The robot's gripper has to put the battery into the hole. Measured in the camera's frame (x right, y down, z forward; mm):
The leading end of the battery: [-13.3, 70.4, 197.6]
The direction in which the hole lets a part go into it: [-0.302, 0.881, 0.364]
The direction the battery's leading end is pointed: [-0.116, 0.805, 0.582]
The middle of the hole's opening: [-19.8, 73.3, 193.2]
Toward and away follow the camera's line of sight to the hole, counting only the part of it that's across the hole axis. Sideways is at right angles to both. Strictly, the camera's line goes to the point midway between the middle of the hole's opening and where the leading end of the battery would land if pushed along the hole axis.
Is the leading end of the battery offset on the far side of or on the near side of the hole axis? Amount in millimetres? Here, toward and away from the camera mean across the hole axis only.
6 mm to the far side

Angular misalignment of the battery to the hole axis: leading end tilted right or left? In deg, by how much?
8° right

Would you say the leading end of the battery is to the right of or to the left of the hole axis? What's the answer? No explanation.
right

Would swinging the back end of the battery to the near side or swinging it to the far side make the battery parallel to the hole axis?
far side
